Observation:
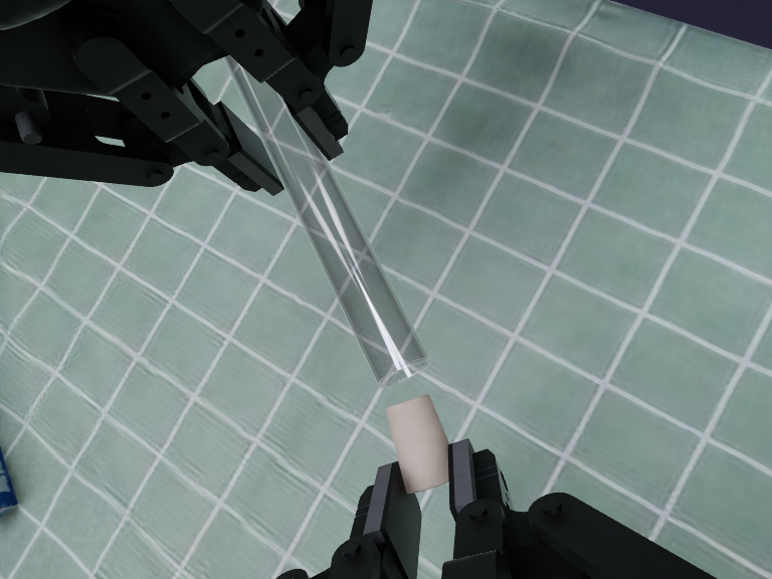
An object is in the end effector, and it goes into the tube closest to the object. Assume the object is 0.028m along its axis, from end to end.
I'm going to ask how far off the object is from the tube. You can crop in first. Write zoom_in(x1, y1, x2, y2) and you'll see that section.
zoom_in(320, 330, 510, 520)
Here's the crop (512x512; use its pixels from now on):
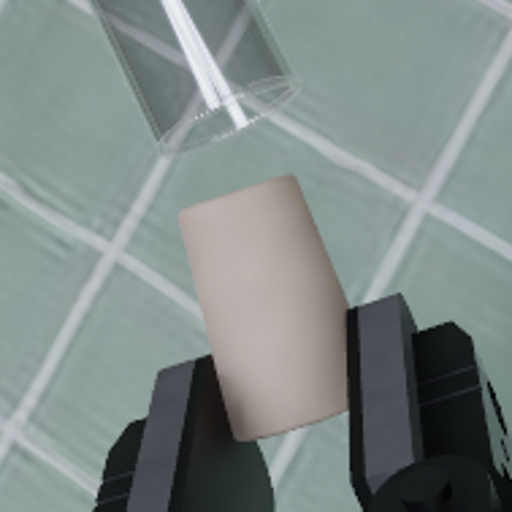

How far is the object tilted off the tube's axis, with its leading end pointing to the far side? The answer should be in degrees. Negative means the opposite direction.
-7.3

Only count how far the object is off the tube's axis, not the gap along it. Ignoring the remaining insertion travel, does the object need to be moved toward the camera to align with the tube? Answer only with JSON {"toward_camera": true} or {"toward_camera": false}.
{"toward_camera": true}

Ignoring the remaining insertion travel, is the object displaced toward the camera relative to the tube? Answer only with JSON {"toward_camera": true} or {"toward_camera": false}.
{"toward_camera": false}

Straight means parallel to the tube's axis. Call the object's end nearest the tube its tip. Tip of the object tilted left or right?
Right
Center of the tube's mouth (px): (231, 121)
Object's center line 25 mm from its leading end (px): (302, 393)
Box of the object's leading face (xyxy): [175, 172, 294, 212]
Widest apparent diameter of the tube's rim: 139 px
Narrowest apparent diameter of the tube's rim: 27 px
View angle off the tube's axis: 78.8°
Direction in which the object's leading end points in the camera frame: [-0.31, -0.93, 0.21]
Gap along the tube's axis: 7.3 mm
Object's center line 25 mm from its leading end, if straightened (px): (328, 382)
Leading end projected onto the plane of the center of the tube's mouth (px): (209, 140)
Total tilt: 10.8°
